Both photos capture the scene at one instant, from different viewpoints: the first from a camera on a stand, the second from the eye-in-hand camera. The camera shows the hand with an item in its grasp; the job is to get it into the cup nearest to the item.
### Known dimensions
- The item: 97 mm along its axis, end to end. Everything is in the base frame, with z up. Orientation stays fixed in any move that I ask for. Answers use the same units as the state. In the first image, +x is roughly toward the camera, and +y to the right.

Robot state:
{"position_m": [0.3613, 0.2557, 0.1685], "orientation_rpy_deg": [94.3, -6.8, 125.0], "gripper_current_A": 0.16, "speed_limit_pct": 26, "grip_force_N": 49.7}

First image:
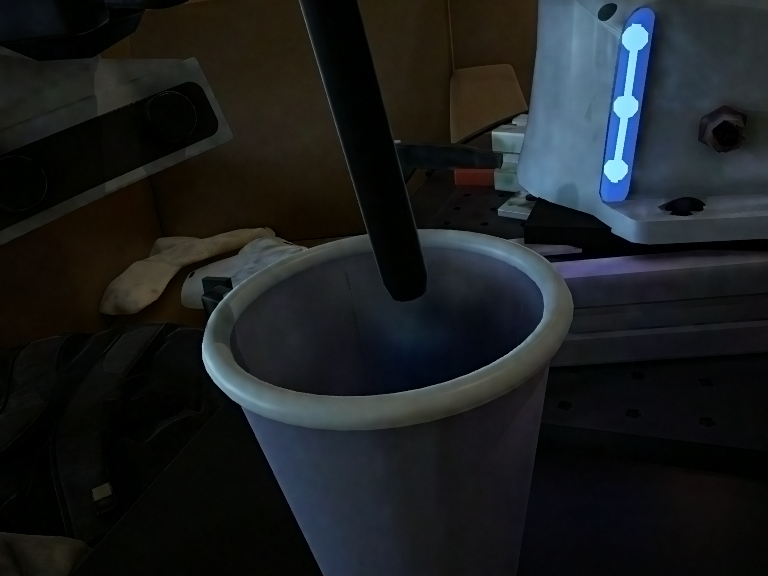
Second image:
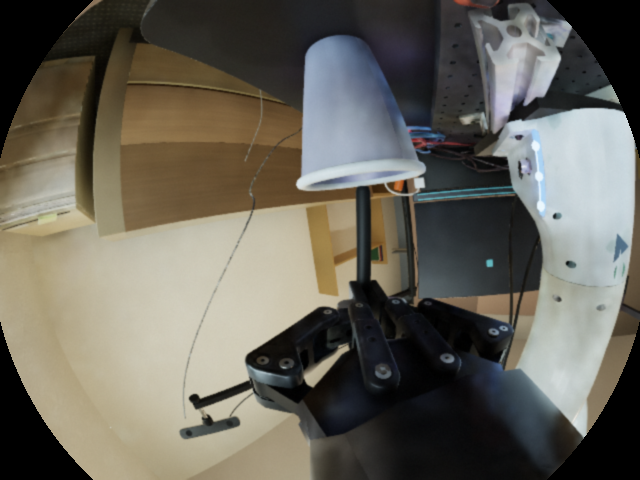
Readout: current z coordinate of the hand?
0.1685
